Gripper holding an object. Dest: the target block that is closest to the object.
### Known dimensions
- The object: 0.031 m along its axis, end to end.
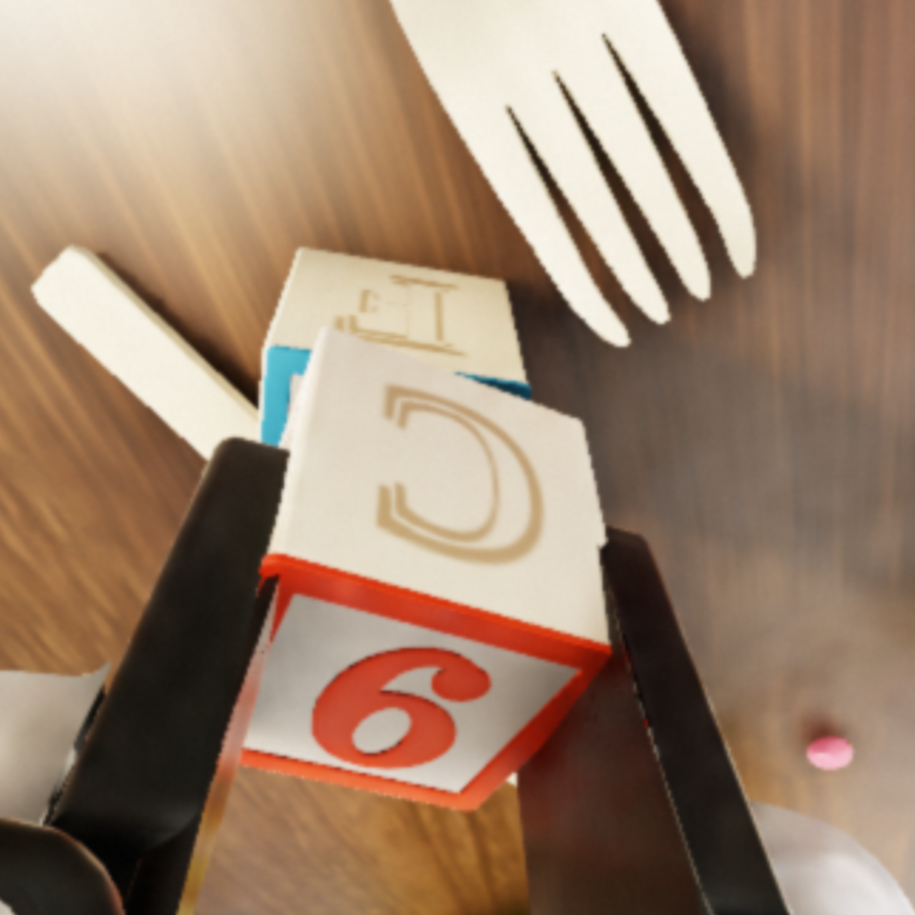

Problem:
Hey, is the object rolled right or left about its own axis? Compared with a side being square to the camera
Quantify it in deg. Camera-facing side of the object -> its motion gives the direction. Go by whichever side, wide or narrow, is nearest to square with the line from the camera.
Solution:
17° right
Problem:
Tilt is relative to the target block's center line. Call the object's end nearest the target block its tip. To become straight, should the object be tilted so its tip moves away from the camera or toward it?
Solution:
It should be tilted so its tip moves away from the camera.
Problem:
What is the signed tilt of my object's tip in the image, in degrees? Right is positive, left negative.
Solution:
2°
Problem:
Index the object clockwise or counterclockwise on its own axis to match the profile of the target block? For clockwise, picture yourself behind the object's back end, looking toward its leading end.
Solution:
counterclockwise
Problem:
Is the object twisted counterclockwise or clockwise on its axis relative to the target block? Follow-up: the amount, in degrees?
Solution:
13° clockwise
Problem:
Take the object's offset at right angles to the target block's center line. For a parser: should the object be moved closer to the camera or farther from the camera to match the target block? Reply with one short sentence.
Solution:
It should be moved farther from the camera.
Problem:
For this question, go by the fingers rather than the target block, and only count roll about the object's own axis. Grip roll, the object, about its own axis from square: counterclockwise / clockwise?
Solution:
clockwise
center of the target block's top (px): [381, 475]
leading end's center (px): [406, 473]
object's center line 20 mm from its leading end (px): [393, 613]
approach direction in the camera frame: [0.00, -0.59, 0.81]
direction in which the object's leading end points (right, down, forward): [0.04, -0.69, 0.73]
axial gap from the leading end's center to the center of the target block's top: 2 mm
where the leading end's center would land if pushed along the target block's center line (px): [407, 462]
